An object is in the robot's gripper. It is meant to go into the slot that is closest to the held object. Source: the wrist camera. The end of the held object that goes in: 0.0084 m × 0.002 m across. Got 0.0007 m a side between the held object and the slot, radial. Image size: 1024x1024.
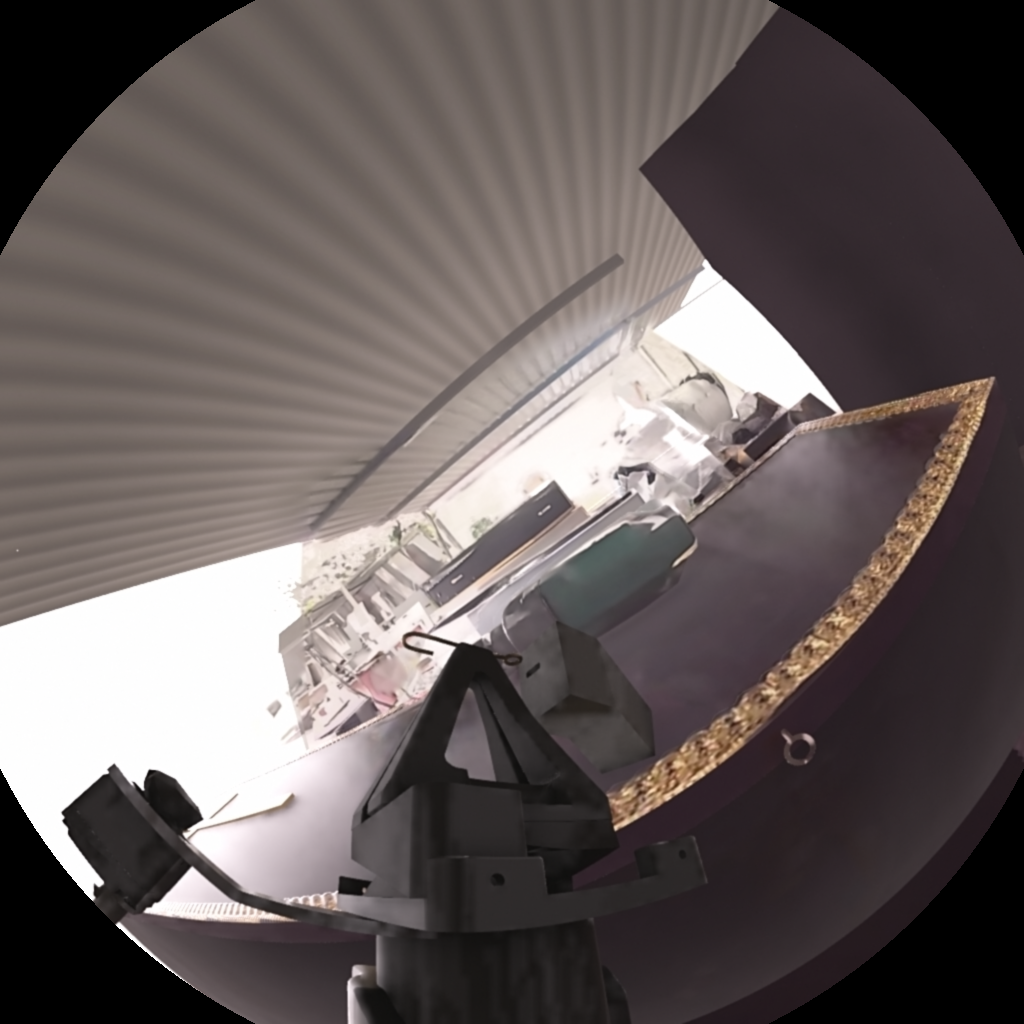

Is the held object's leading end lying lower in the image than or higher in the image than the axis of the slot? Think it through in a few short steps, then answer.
Leading end at (521, 661), slot at (533, 670)
Gap along the axis ≈ 6.6 mm
Pushed straight in, it lands at (534, 666)
Its miss has a component of 4.3 px up in the image
Scale that way ≈ 2.31 px/mm
Offset = 4.3 / 2.31 = 1.9 mm
Answer: Higher
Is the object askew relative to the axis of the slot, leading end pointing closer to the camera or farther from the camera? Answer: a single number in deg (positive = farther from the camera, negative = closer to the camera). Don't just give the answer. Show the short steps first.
If it were straight, the object would be seen about 59° from end-on
It's seen about 63° from end-on
Its back end leans 63 - 59 = 4° farther from the camera, so its leading end points closer to the camera
Answer: -4
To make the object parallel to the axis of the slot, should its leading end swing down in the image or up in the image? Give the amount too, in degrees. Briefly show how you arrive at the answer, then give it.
Leading end at (521, 661)
50 mm back along its center line: (405, 632)
If it were straight, that would be at (413, 616)
The difference has a component of 18.3 px down in the image
At about 2.62 px/mm, that's 18.3 / 2.62 = 7.0 mm
Its back end leans asin(7.0 / 50) = 8° that way, so its leading end points up in the image
Answer: Down, 8°
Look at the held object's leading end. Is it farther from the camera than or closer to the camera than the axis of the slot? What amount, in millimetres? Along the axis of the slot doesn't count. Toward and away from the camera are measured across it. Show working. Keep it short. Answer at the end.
Leading end at (521, 661), slot at (533, 670)
Gap along the axis ≈ 6.6 mm
Pushed straight in, it lands at (534, 666)
Its miss has a component of 0.7 px farther from the camera
Scale that way ≈ 1.26 px/mm
Offset = 0.7 / 1.26 = 0.6 mm
Answer: Farther, 0.6 mm
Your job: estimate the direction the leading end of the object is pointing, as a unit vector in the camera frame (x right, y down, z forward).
[0.88, 0.34, 0.33]
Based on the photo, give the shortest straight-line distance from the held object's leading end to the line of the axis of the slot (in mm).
1.9 mm
